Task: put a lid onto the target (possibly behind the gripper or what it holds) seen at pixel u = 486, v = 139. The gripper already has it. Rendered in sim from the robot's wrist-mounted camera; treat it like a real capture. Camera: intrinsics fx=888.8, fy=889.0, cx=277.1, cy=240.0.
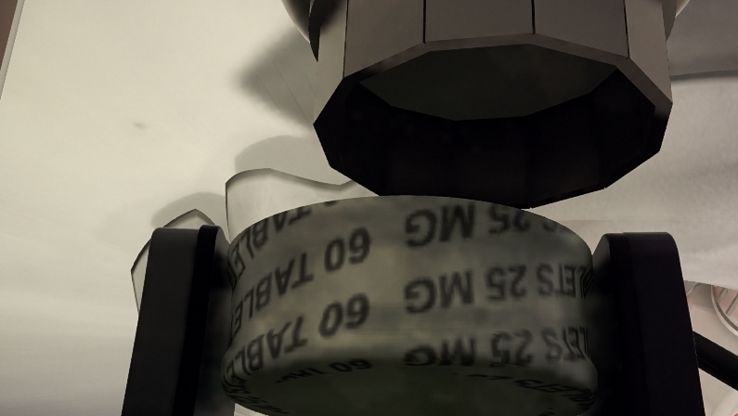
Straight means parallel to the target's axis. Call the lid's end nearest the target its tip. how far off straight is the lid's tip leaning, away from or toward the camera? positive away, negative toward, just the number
-3°

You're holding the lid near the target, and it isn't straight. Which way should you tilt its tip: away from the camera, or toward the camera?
away

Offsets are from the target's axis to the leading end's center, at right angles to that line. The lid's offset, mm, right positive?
-8.3 mm

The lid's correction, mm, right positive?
8.3 mm

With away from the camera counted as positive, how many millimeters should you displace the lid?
-14.7 mm

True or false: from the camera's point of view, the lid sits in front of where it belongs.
False

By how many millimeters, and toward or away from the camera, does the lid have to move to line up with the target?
14.7 mm toward the camera.
